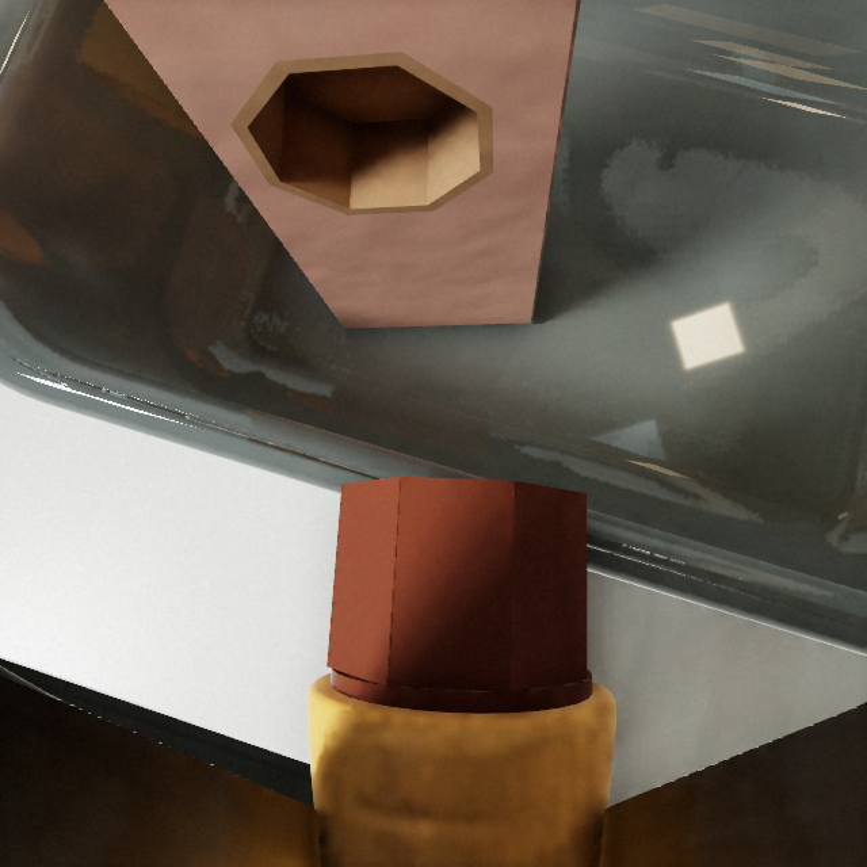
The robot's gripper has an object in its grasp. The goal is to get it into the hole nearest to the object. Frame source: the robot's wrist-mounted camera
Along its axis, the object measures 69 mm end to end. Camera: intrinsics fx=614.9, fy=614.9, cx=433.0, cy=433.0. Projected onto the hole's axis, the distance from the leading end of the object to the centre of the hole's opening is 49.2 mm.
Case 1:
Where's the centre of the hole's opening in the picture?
(369, 150)
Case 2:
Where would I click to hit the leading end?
(464, 491)
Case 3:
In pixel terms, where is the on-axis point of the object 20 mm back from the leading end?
(462, 653)
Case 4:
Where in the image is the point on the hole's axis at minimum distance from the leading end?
(360, 491)
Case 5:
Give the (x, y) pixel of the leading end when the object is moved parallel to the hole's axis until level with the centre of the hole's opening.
(463, 147)
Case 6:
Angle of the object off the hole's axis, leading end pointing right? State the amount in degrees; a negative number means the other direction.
1
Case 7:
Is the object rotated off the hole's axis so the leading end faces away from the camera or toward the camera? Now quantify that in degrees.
2 deg away
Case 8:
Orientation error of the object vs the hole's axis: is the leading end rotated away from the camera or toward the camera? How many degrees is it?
2 deg away
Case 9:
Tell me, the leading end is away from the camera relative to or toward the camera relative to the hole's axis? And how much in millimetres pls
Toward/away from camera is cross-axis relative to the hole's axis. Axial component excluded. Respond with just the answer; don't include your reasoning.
1.1 mm toward
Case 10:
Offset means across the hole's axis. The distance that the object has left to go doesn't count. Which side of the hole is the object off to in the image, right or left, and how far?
Right, 13.5 mm
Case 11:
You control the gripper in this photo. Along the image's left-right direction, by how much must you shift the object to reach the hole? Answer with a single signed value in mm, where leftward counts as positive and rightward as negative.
+13.5 mm
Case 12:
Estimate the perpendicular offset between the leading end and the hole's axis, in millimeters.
13.5
